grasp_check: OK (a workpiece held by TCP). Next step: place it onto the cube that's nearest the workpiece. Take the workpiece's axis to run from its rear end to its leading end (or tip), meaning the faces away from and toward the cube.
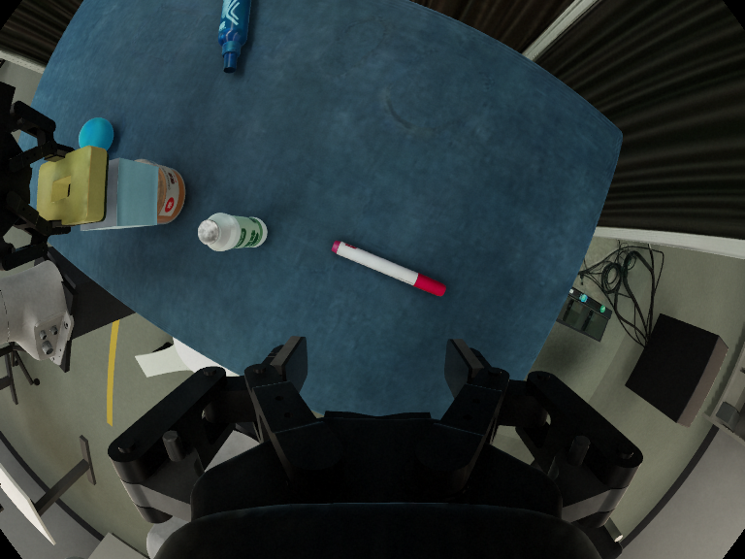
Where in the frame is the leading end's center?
(78, 192)
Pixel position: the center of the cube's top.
(97, 195)
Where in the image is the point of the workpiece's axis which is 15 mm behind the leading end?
(67, 192)
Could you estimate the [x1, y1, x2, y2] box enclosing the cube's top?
[80, 156, 119, 231]
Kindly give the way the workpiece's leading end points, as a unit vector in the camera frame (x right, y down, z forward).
[0.01, -0.16, 0.99]
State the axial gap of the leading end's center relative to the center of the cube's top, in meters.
0.0170 m
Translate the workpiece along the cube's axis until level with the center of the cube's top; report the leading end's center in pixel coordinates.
(89, 193)
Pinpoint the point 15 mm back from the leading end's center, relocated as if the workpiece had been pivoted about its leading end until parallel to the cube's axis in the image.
(67, 192)
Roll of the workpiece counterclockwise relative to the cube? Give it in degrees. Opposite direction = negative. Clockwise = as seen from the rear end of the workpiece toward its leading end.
-0.7
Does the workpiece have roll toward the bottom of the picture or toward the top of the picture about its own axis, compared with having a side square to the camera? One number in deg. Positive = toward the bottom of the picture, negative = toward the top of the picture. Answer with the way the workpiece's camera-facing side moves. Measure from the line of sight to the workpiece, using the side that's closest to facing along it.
-9.0
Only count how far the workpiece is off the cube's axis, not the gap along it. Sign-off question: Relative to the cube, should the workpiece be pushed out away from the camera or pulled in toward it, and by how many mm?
In toward the camera, 16.2 mm
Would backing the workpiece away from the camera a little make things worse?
Yes
